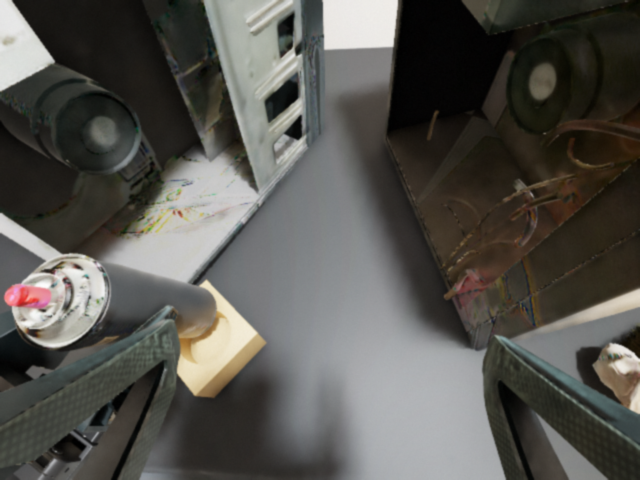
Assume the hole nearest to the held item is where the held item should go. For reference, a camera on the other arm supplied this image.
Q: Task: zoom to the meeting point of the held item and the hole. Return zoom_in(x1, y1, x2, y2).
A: zoom_in(40, 160, 320, 440)
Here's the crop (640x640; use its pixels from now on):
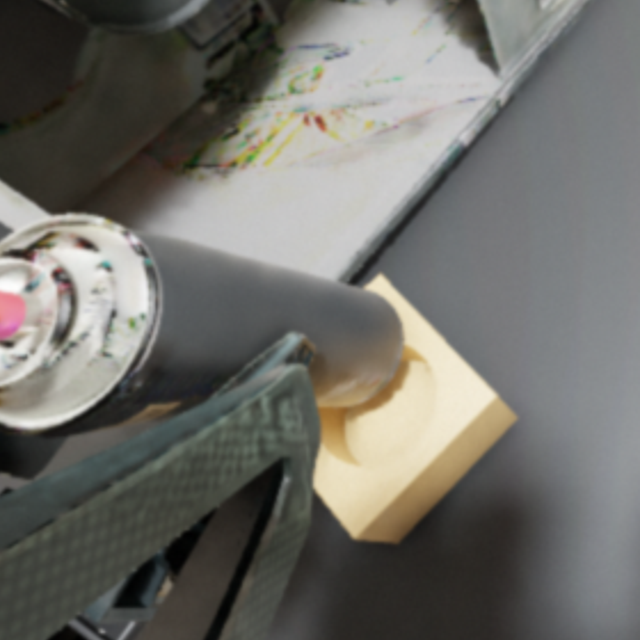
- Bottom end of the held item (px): (347,346)
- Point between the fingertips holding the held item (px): (231,301)
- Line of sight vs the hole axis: 23°
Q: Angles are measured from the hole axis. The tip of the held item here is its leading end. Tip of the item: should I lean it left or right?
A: Left.
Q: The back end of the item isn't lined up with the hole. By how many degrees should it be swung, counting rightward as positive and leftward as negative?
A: +2°
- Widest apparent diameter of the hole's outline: 134 px
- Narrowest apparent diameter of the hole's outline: 110 px
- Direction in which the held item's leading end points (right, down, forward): [0.05, 0.25, 0.97]
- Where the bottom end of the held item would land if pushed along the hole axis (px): (353,350)
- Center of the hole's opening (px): (375,401)
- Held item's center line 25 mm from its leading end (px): (321,344)
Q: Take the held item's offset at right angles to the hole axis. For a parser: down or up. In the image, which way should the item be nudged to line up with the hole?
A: down
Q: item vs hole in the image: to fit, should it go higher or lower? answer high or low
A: low
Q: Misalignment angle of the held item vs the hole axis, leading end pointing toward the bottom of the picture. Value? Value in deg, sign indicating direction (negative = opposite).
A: -13
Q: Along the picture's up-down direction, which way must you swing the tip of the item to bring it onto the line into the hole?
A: Downward
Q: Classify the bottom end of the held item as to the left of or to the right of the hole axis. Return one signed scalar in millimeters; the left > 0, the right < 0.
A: +14.5
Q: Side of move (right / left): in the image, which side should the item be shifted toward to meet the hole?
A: Right
